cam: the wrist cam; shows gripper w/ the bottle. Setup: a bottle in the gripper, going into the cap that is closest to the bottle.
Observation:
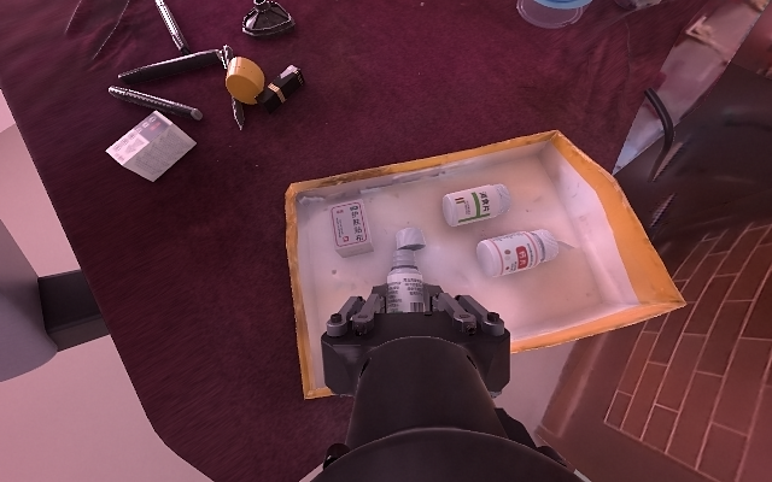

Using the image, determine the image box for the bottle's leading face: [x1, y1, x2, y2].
[393, 249, 414, 255]
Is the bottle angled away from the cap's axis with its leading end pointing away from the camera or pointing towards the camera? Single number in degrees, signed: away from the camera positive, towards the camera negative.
4
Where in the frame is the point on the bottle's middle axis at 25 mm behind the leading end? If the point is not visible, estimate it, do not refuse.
(404, 277)
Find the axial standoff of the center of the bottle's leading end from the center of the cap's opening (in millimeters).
3.1
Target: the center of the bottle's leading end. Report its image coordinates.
(403, 252)
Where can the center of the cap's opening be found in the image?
(411, 247)
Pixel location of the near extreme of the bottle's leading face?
(403, 249)
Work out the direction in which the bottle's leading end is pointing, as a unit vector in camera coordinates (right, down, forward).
[-0.01, -0.94, 0.35]
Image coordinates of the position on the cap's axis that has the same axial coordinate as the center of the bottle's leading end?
(412, 250)
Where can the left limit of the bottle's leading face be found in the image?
(393, 253)
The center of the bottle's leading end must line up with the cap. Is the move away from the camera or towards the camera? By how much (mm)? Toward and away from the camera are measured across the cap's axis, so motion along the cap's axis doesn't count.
Can't tell exactly from this view: probably between 7.0 mm towards and 13.0 mm away. I'd look again from closer, or from another side.
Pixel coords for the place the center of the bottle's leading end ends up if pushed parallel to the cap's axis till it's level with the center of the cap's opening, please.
(403, 249)
